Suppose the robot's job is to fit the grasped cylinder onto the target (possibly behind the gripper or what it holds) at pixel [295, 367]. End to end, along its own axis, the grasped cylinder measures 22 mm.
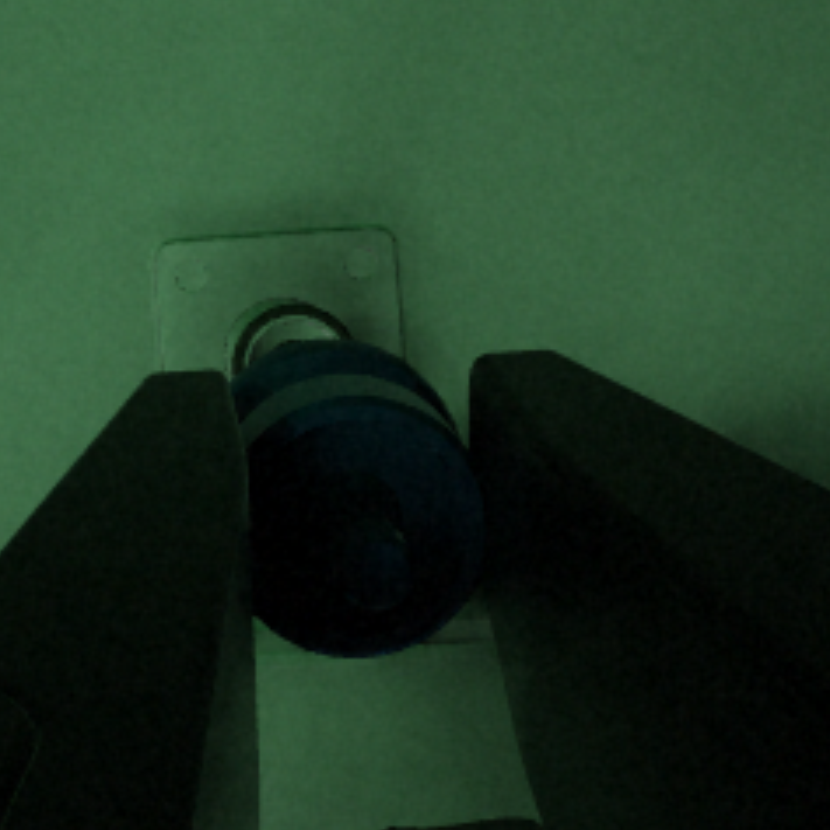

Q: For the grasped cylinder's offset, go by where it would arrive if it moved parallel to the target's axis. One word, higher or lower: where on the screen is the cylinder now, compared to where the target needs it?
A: lower
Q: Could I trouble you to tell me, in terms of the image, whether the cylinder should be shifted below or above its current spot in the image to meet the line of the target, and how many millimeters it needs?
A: Above, 4.2 mm
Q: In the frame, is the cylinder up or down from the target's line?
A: It's down from the line in the frame.
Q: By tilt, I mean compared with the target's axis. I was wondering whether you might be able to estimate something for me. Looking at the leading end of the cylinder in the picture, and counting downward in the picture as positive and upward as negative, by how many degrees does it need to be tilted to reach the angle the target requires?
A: +7°
